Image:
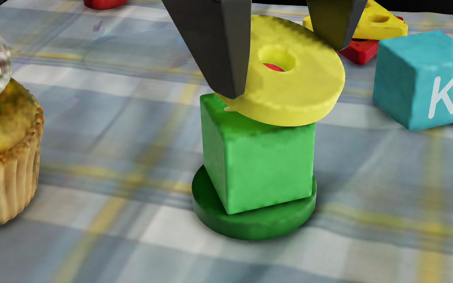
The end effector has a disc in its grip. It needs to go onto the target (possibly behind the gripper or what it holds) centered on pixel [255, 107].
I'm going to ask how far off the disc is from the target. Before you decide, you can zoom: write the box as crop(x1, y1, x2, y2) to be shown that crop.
crop(180, 0, 450, 270)
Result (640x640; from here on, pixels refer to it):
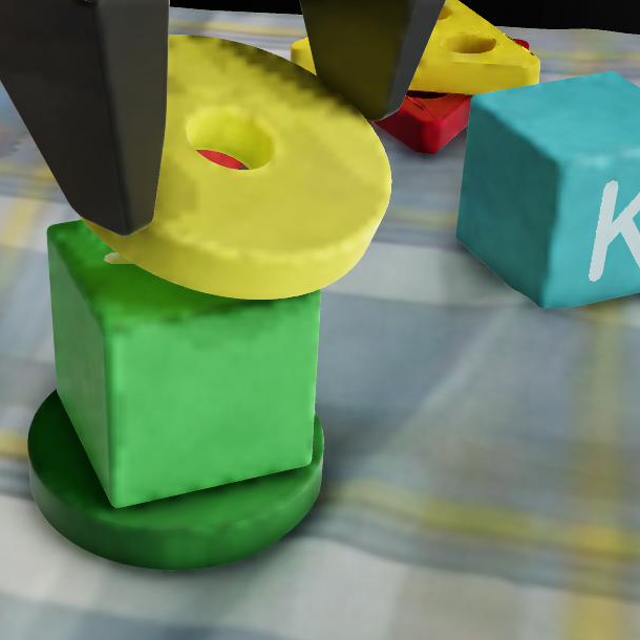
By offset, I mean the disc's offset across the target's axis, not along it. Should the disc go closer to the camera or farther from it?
Closer
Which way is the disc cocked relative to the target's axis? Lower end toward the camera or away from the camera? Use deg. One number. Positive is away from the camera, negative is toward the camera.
14
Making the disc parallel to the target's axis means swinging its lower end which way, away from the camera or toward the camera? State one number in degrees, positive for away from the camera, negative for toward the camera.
-14
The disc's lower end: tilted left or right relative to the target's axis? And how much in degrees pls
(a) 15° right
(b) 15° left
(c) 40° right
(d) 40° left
b
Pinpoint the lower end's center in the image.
[215, 181]
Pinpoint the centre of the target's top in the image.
[178, 253]
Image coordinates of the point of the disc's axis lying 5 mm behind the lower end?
[225, 153]
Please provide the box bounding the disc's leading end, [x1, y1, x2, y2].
[54, 77, 371, 301]
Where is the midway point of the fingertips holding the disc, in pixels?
[245, 158]
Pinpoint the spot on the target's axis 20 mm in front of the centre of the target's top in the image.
[176, 119]
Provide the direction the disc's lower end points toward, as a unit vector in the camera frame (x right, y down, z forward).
[-0.22, 0.66, 0.72]
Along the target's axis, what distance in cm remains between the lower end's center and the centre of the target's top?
0.99 cm
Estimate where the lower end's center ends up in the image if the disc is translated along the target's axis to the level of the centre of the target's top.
[214, 245]
